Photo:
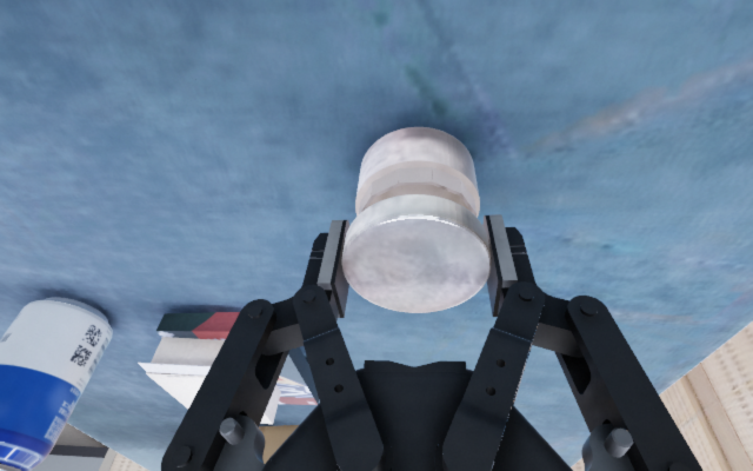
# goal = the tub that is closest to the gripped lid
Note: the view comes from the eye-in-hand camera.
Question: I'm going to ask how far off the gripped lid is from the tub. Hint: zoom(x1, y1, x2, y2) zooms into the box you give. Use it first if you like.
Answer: zoom(300, 70, 510, 280)
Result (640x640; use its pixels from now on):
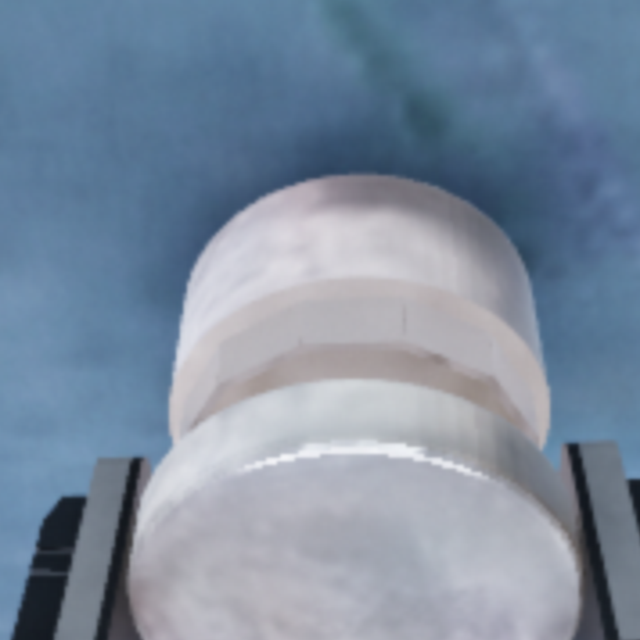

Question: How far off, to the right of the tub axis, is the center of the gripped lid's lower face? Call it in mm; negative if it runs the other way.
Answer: -1

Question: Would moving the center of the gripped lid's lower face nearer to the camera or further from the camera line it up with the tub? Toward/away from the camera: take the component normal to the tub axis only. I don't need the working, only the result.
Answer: Further

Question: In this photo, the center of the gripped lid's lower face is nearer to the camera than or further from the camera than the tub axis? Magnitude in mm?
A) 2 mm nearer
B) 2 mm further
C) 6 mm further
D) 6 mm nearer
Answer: A

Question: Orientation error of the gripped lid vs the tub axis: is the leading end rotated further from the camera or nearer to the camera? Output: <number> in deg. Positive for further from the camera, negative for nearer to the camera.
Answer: 3.3

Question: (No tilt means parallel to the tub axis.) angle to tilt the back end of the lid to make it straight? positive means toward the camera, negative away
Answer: -3.3°

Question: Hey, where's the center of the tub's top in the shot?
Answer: [357, 475]

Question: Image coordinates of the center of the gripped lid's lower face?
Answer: [352, 541]

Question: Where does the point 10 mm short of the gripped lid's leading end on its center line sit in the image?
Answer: [352, 597]

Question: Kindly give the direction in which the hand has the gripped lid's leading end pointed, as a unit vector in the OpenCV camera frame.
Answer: [0.07, -0.70, 0.71]

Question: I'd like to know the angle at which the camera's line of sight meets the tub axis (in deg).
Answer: 46.7

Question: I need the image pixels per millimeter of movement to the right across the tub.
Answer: 7.0

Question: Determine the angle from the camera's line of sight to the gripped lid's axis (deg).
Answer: 46.4

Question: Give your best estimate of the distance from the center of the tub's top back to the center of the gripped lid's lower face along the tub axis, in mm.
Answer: 15

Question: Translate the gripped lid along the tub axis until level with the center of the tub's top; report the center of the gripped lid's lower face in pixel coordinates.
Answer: [352, 464]

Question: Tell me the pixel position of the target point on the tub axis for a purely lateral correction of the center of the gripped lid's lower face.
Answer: [357, 553]
